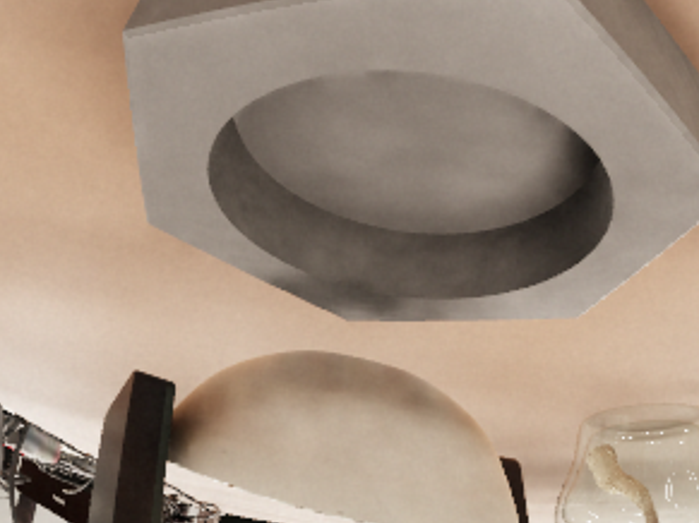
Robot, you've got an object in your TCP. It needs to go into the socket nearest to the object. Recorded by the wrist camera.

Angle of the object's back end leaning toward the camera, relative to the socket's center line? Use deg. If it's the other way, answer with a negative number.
-11
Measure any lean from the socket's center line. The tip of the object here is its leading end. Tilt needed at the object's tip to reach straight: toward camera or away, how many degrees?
Away, 11°
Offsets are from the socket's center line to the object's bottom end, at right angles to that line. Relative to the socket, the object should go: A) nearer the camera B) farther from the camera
A
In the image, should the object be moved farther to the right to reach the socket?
Yes
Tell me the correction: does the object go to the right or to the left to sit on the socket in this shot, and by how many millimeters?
To the right, 4 millimeters
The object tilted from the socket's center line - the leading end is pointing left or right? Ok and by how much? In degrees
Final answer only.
right, 5°
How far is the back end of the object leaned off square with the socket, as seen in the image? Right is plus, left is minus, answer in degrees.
-5°
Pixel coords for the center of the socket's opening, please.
x=407, y=213
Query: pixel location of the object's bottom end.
x=361, y=363
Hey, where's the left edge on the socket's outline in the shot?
x=209, y=186
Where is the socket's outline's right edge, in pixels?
x=602, y=239
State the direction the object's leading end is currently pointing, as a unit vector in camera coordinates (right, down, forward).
[0.21, -0.90, 0.39]
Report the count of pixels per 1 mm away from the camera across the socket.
3.3
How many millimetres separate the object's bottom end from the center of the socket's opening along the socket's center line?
16 mm
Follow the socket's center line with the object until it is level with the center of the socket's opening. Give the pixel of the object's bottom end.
x=372, y=284
